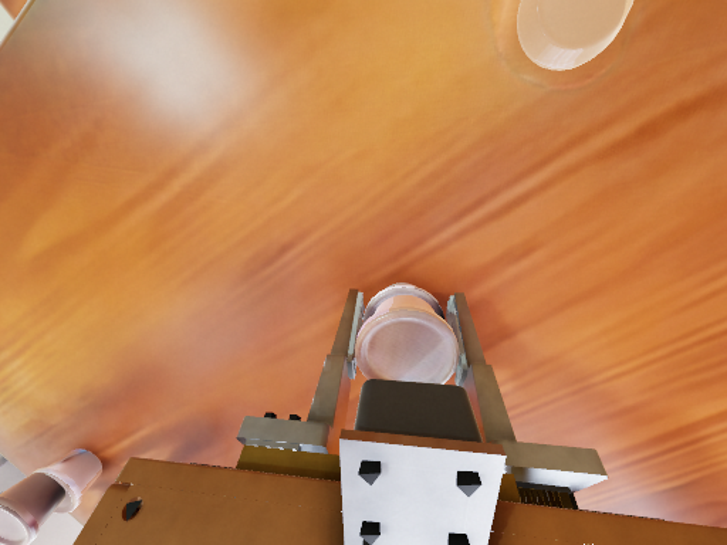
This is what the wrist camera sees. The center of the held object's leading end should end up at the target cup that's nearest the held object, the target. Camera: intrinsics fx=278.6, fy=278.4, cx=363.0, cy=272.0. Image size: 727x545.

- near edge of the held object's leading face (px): [402, 293]
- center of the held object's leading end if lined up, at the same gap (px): [403, 330]
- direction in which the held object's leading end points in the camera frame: [0.12, -0.37, 0.92]
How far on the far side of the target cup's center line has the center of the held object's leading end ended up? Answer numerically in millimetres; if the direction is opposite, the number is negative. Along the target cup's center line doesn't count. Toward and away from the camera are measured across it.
-4.5
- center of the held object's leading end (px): [404, 322]
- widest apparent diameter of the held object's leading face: 64 px
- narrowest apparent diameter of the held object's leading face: 54 px
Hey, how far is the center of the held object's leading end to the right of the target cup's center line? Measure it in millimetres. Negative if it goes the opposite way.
0.7
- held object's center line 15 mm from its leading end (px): [405, 340]
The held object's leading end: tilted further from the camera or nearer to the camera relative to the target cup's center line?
nearer
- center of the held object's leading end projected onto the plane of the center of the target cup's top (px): [404, 318]
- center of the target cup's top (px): [403, 327]
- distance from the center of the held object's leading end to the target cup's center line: 4.5 mm
